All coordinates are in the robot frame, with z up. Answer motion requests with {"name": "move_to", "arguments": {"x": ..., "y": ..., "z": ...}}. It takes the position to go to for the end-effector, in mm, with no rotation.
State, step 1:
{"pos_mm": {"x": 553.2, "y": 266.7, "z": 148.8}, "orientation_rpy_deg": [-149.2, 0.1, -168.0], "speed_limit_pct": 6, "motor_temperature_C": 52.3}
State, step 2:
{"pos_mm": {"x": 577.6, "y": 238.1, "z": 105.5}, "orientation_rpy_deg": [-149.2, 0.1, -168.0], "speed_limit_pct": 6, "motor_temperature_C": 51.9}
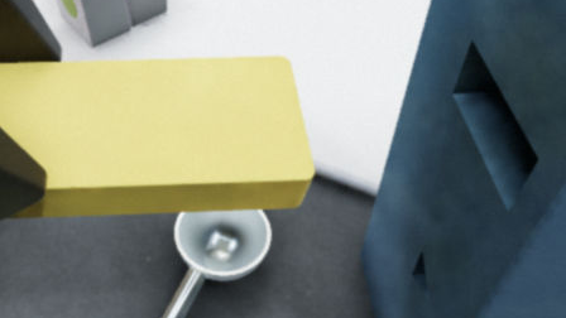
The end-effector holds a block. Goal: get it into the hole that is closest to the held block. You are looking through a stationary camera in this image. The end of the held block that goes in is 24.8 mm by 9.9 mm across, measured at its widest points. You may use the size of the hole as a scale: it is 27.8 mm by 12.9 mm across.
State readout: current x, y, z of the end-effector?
{"x": 577.6, "y": 238.1, "z": 105.5}
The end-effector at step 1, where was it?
{"x": 553.2, "y": 266.7, "z": 148.8}
